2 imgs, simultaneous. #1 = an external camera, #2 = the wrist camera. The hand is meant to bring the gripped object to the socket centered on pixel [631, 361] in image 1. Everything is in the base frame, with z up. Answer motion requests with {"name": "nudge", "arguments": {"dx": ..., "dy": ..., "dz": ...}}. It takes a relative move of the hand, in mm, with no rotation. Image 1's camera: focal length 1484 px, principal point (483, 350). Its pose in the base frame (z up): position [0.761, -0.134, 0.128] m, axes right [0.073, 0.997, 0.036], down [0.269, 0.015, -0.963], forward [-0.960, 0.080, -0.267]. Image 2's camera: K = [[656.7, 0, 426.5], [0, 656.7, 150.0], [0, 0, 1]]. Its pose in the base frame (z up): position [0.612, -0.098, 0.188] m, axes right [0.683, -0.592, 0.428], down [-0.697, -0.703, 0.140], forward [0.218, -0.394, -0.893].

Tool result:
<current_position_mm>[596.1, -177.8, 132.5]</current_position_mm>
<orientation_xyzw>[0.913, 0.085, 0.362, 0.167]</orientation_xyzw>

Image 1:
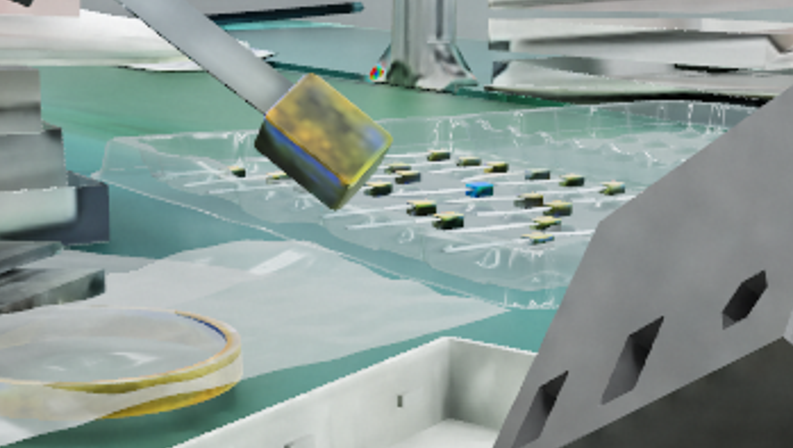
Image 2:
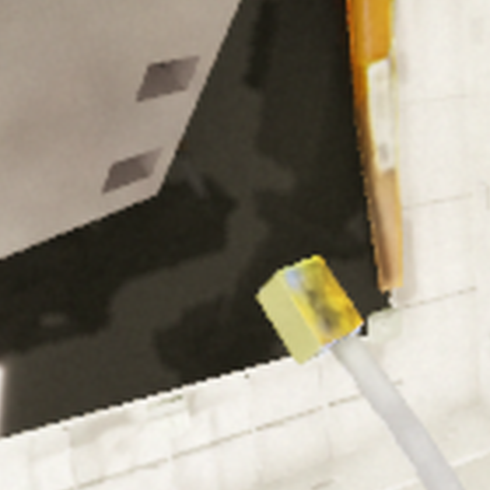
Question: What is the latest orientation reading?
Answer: [0.913, 0.085, 0.362, 0.167]

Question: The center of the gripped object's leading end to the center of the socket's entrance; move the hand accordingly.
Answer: {"name": "nudge", "arguments": {"dx": 7.5, "dy": 27.6, "dz": -17.4}}

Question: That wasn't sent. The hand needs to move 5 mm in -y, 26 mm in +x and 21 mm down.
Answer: {"name": "nudge", "arguments": {"dx": 26.0, "dy": -5.0, "dz": -21.0}}
